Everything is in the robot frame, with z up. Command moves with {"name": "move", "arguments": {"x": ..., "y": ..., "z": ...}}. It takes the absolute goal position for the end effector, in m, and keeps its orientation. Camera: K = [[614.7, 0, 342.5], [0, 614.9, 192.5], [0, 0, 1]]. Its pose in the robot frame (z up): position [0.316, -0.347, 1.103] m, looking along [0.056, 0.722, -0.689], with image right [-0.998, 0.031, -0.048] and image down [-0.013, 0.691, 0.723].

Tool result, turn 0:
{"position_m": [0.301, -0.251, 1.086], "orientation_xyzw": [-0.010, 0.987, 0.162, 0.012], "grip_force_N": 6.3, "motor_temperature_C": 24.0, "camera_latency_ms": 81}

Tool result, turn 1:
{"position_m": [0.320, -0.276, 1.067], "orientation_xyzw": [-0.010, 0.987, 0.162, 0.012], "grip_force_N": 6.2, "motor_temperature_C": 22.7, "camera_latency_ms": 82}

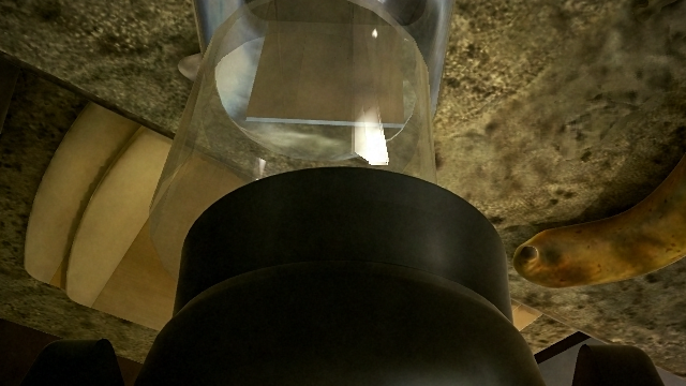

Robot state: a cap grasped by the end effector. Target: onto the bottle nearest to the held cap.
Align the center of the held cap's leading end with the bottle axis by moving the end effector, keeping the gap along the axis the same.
{"name": "move", "arguments": {"x": 0.328, "y": -0.278, "z": 1.067}}
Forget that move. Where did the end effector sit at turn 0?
[0.301, -0.251, 1.086]
